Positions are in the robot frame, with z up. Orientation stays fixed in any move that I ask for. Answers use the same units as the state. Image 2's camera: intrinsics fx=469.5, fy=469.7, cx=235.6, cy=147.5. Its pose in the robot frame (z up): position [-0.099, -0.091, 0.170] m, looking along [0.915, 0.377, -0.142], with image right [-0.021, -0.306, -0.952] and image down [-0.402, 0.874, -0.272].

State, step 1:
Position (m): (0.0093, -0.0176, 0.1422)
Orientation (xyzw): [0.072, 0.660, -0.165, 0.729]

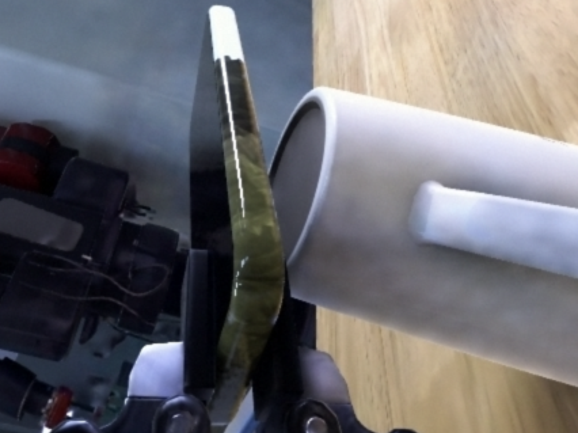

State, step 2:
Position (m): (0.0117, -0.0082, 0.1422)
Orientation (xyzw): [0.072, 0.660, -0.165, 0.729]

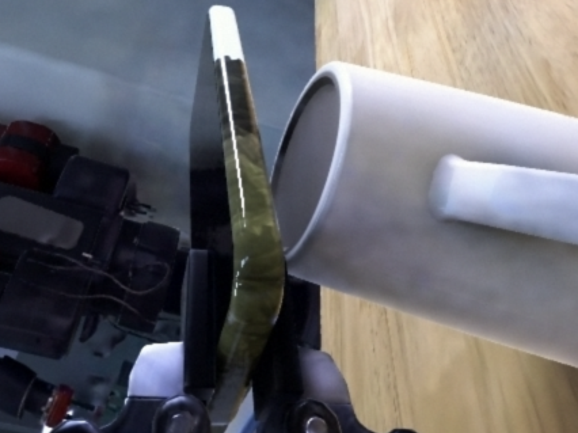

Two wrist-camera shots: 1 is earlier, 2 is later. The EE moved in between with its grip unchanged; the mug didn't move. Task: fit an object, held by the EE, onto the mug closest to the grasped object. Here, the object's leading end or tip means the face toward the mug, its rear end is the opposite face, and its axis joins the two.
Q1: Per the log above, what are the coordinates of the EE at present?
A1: (0.0117, -0.0082, 0.1422)
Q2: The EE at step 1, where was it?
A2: (0.0093, -0.0176, 0.1422)
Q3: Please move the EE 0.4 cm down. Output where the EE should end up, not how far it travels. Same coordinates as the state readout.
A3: (0.0117, -0.0082, 0.1382)
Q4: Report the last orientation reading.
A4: [0.072, 0.660, -0.165, 0.729]
